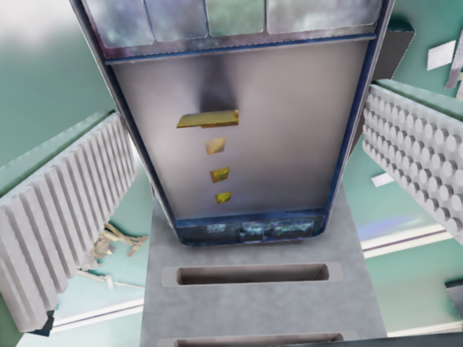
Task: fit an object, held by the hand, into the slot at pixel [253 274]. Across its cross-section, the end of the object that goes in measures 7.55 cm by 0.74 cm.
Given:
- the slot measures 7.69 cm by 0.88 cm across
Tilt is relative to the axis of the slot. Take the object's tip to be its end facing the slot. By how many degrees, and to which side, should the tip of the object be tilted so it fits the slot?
7° to the left
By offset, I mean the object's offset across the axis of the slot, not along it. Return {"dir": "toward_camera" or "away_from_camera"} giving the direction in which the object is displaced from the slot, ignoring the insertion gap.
{"dir": "away_from_camera"}
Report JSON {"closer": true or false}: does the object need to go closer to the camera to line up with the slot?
{"closer": true}
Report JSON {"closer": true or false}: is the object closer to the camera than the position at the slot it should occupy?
{"closer": false}
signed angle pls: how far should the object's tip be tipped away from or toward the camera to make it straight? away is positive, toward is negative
-2°
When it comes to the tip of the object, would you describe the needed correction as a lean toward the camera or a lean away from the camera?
Toward
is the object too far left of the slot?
yes
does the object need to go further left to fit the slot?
no
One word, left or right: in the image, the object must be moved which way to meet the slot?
right
